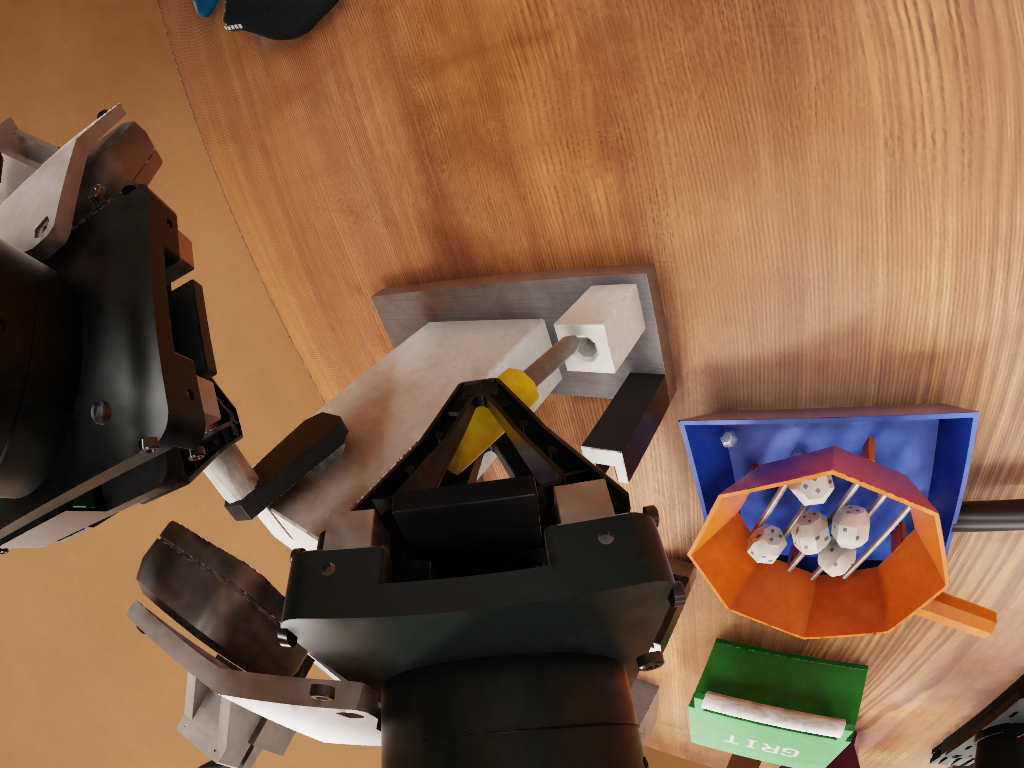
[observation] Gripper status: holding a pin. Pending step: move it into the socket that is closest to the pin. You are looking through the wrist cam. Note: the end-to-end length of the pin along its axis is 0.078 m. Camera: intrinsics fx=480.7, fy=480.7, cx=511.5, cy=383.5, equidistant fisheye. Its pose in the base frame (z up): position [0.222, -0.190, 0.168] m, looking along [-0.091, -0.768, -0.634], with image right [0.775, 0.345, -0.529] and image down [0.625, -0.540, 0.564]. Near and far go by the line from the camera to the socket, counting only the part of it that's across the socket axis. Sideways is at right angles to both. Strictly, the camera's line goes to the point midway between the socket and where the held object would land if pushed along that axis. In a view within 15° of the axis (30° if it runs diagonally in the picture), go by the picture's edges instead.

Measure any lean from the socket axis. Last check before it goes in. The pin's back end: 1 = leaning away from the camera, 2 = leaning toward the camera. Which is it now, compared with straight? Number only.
1
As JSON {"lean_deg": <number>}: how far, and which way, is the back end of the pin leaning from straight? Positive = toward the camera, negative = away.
{"lean_deg": -6}
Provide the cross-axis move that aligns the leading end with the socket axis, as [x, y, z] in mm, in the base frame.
[5.4, -2.7, 0.0]
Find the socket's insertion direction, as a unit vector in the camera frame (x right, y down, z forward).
[0.53, -0.56, 0.63]
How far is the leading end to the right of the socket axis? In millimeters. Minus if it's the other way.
-5.5
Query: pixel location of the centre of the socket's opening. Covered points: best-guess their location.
[584, 348]
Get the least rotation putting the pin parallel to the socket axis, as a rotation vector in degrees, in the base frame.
[-5, 6, 0]
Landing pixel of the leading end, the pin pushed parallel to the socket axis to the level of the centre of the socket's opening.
[577, 337]
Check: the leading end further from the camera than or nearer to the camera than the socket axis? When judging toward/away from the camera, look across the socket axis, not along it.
nearer
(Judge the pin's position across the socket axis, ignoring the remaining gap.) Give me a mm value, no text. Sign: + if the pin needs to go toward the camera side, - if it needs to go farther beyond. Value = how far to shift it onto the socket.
-2.4
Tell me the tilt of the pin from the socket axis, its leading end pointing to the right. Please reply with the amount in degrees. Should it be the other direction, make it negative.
6
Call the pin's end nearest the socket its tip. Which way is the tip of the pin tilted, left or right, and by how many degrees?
Right, 6 degrees
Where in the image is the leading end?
[575, 339]
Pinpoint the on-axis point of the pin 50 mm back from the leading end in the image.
[497, 407]
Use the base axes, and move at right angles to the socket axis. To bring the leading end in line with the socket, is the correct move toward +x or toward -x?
+x
